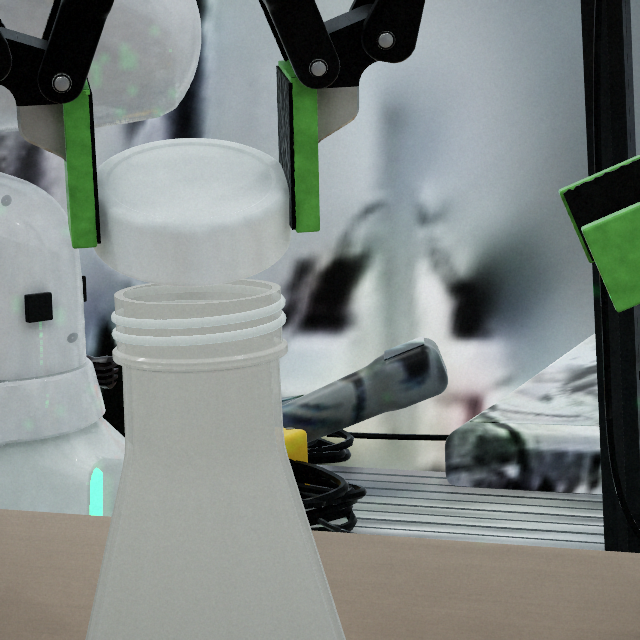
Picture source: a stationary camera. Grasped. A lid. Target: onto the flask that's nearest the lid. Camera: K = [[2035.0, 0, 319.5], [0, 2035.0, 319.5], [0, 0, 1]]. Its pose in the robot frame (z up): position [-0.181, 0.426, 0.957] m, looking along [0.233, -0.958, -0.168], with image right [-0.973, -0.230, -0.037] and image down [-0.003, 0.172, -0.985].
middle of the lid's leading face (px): [191, 239]
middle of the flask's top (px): [196, 290]
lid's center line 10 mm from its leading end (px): [190, 207]
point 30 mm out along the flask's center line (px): [191, 181]
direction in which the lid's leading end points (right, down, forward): [-0.01, 0.86, 0.51]
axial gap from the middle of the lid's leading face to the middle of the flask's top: 13.4 mm
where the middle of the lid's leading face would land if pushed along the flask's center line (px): [194, 287]
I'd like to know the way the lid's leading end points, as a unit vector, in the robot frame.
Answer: [0.13, -0.34, -0.93]
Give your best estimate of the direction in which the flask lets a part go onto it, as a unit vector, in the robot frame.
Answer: [0.00, 0.00, -1.00]
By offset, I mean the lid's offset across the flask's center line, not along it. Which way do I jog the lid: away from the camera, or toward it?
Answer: toward
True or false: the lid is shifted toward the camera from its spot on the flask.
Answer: False
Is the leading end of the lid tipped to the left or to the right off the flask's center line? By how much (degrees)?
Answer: 1.3° left
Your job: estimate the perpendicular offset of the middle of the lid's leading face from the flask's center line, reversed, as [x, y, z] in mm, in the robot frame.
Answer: [-2.1, 4.8, 0.0]
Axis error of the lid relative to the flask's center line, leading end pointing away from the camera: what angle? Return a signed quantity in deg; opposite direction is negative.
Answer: 21.1
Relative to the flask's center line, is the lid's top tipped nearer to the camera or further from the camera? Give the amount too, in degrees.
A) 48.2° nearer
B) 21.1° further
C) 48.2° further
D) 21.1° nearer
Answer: D
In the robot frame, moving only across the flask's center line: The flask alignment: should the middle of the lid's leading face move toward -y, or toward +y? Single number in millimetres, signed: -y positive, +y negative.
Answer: -4.8
